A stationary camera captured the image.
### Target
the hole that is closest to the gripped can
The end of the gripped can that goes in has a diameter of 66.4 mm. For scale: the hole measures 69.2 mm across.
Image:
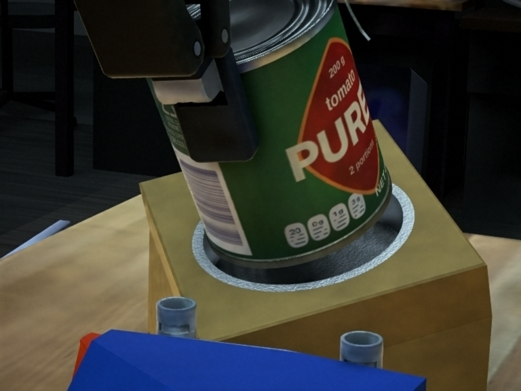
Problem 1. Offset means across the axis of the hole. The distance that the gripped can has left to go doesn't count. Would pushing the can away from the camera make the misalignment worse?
Yes

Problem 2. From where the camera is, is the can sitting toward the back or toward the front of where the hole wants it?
back

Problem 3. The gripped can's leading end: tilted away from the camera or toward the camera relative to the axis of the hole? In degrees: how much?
away, 1.7°

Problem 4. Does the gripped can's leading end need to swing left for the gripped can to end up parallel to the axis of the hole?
yes

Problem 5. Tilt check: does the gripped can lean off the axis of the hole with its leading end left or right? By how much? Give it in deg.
right, 7.4°
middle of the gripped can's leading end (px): (298, 208)
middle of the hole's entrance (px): (302, 226)
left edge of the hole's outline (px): (202, 243)
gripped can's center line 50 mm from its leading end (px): (256, 85)
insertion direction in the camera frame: [0.16, 0.85, 0.50]
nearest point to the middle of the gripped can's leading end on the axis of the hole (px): (300, 214)
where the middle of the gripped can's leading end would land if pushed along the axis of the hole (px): (300, 219)
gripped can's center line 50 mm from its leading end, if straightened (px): (275, 78)
